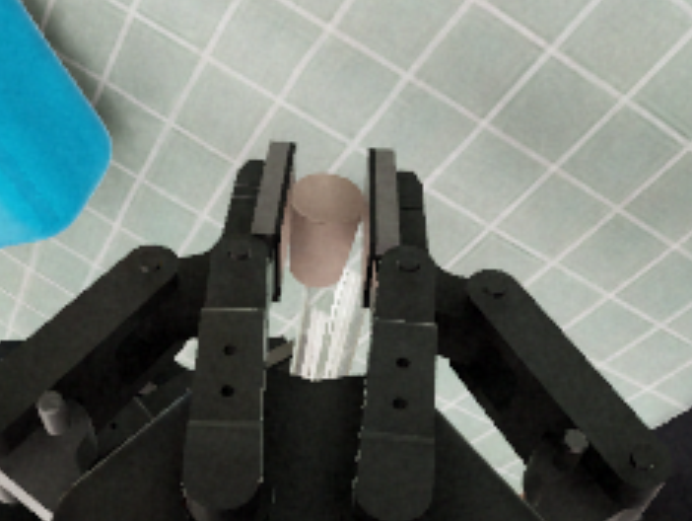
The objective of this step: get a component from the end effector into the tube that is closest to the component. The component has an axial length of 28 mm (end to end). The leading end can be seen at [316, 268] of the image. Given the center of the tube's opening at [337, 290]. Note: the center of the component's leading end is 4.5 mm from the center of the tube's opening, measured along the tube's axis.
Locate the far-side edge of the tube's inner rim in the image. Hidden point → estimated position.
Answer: [341, 268]

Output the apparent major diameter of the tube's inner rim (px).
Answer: 60 px

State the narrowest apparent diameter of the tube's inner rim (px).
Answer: 46 px

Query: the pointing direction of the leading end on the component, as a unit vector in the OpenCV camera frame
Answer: [-0.14, 0.80, 0.58]

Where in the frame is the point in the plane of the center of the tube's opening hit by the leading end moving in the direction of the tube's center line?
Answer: [314, 278]

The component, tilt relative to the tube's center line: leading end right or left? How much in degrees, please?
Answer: right, 1 degree

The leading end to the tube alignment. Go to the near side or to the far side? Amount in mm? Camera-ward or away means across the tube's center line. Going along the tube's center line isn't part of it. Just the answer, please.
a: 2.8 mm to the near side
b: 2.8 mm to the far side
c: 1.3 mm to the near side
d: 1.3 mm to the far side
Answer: a

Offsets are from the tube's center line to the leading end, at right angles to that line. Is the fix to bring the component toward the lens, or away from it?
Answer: Toward the lens, 2.8 mm.
